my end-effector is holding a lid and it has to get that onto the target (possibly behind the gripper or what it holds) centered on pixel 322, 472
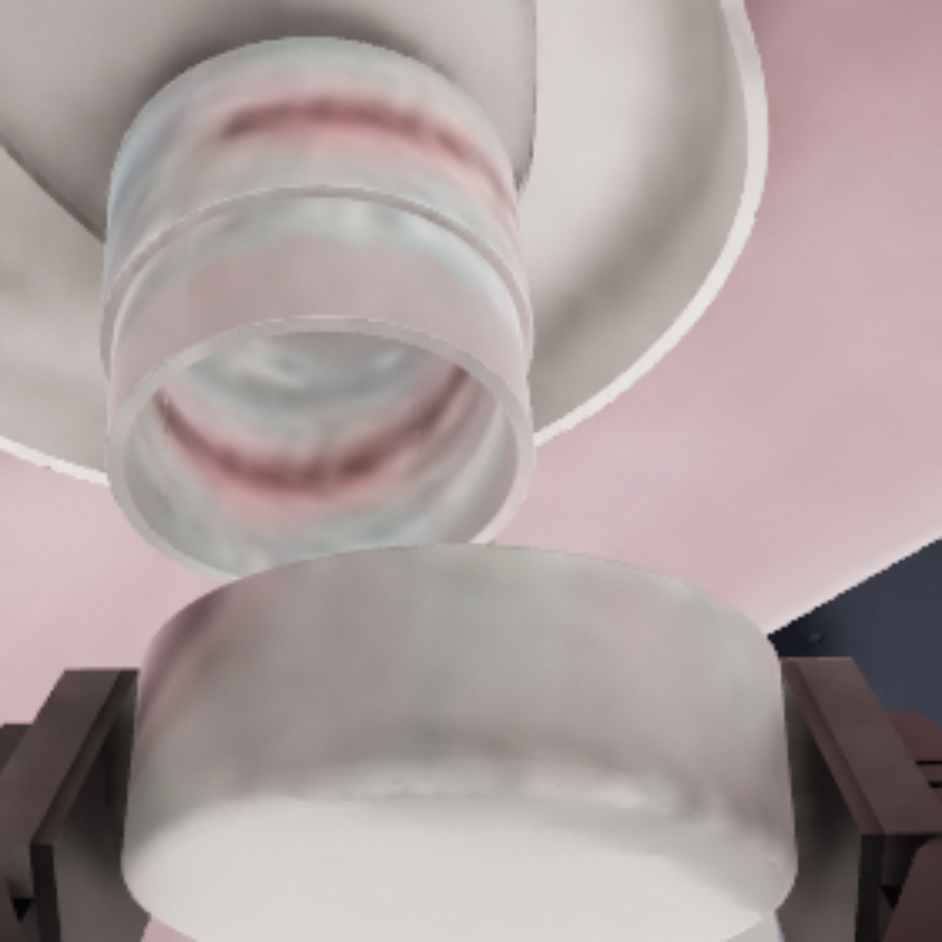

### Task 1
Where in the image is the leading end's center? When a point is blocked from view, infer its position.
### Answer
(460, 689)
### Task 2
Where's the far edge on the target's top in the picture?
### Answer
(335, 599)
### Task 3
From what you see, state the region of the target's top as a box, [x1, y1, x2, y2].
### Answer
[108, 318, 534, 597]
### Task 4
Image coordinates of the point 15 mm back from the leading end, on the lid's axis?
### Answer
(459, 854)
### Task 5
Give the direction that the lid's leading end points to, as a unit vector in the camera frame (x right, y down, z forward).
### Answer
[0.00, -0.89, 0.45]
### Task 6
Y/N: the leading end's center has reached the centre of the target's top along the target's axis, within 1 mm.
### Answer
no
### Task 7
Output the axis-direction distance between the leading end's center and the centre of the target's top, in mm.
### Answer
37 mm
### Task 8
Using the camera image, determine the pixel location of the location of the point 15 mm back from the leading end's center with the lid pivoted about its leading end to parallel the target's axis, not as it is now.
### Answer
(473, 841)
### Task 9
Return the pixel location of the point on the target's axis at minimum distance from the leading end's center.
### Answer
(333, 772)
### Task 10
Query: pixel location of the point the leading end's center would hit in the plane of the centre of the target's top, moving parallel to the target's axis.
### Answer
(433, 383)
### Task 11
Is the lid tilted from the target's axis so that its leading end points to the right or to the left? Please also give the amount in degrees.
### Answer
right, 4 degrees
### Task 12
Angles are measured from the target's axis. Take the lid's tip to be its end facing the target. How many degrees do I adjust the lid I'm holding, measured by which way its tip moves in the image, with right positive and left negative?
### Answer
-4°
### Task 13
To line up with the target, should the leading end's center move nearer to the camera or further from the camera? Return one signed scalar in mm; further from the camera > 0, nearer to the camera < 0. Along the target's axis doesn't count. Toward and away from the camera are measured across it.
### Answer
13
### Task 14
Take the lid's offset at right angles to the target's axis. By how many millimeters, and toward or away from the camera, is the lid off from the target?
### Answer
13 mm toward the camera.
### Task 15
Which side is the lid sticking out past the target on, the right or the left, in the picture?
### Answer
right
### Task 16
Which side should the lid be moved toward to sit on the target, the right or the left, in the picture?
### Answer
left
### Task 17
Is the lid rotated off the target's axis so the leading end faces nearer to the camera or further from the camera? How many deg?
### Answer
nearer, 10 degrees
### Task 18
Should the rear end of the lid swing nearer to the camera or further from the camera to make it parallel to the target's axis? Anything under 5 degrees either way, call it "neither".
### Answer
nearer
